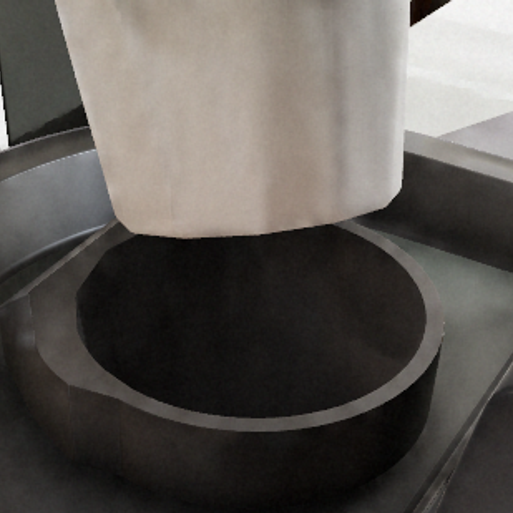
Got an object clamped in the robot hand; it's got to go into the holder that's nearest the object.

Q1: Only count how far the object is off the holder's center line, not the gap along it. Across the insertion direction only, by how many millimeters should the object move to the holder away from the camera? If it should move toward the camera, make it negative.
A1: -8.9 mm
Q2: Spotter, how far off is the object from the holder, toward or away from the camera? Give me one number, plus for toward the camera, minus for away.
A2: -8.9 mm
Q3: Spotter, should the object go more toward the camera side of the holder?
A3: Yes
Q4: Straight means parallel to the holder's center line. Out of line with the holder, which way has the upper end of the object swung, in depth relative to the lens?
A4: Away from the lens
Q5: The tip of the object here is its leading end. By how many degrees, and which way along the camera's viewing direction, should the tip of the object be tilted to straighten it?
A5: 20° away from the camera
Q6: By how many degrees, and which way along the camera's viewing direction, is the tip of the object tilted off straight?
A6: 20° toward the camera
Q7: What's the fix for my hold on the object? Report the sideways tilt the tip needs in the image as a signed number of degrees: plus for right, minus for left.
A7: -8°
